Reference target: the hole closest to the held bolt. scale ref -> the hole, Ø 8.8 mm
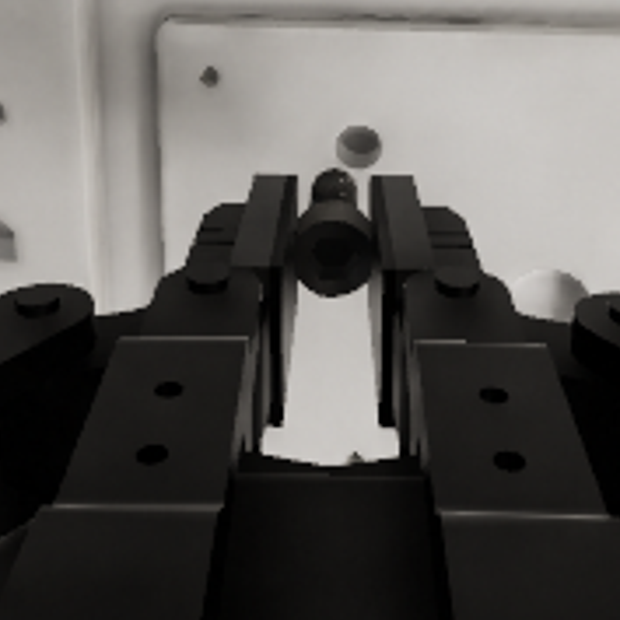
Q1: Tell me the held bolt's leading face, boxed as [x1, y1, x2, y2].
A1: [310, 167, 357, 211]
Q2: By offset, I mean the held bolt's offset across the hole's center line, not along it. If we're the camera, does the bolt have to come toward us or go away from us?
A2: toward us
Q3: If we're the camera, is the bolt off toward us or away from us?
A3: away from us
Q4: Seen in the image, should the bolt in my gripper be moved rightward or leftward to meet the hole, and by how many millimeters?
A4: Rightward, 2.4 mm
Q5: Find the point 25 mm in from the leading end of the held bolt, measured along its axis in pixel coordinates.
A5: (333, 250)
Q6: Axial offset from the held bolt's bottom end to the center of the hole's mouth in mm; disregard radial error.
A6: 18.9 mm
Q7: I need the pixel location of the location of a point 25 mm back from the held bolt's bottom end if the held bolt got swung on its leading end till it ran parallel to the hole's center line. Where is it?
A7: (318, 249)
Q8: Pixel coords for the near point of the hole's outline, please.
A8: (363, 126)
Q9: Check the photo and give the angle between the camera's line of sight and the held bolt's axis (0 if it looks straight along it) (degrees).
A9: 21.4 degrees
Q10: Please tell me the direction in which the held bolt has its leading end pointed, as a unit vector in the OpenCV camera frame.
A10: [0.03, -0.25, 0.97]
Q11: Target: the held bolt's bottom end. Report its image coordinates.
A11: (334, 190)
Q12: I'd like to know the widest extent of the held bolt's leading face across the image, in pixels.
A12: 47 px
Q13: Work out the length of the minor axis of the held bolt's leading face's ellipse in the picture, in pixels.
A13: 44 px
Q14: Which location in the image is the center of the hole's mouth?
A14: (358, 147)
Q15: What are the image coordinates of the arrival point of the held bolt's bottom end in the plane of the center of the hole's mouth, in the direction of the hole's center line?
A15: (343, 155)
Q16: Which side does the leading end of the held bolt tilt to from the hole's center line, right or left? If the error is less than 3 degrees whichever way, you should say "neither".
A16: Left
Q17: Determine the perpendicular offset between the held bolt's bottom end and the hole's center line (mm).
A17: 3.3 mm
